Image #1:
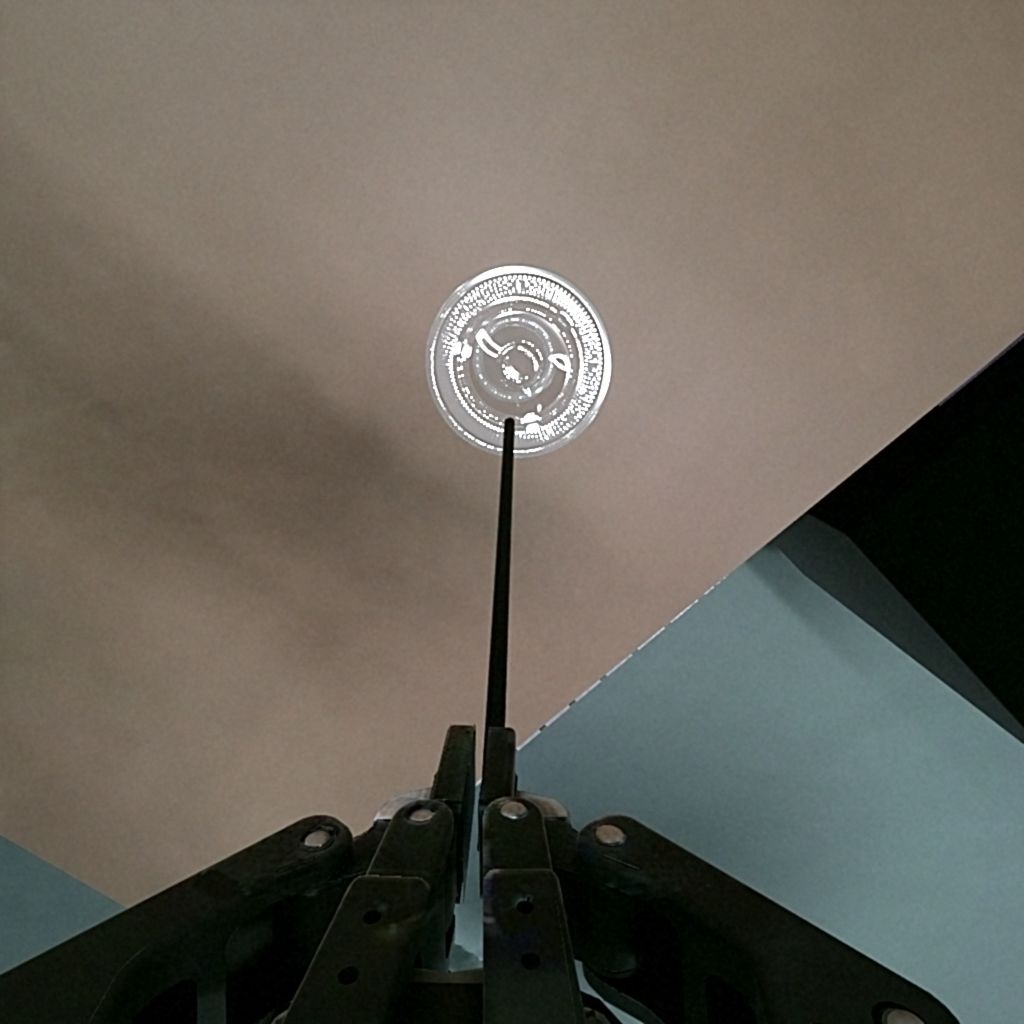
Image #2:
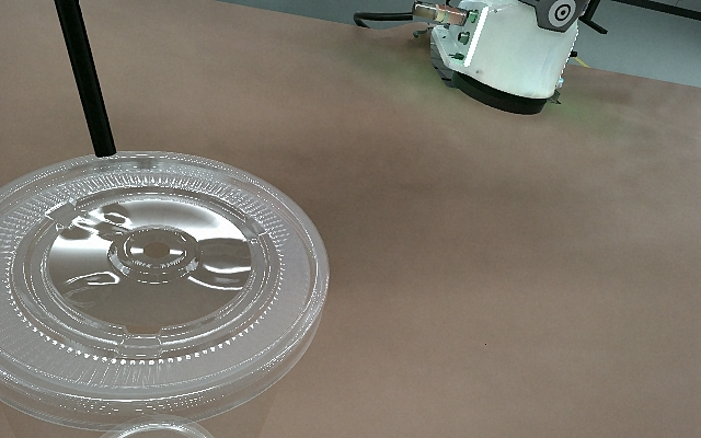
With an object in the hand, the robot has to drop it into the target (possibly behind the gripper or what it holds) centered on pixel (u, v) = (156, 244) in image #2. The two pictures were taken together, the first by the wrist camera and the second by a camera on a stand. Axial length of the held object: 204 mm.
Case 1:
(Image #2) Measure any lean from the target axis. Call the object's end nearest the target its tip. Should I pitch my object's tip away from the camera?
Yes.
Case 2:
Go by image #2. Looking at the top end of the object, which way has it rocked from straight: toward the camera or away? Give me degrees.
Away from the camera, 19°
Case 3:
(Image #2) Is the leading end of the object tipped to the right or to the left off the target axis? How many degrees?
12° right
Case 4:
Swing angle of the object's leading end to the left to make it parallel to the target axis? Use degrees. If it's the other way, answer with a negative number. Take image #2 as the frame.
12
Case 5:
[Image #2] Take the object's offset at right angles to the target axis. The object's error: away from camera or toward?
Away from the camera.
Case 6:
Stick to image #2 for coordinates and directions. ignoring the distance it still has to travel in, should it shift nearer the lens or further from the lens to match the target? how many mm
nearer the lens, 25.5 mm
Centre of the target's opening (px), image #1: (518,365)
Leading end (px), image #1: (509,422)
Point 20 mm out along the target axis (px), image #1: (519,367)
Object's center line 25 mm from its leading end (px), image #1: (508,447)
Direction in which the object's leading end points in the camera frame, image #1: [0.02, -0.63, 0.78]
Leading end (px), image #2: (106,154)
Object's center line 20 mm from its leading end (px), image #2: (88,85)
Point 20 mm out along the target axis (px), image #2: (158,187)
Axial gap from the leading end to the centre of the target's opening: 13.3 mm
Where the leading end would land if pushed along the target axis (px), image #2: (108,190)
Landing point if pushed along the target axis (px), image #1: (509,418)
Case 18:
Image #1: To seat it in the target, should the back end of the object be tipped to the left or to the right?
right
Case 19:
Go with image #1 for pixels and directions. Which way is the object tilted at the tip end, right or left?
Right
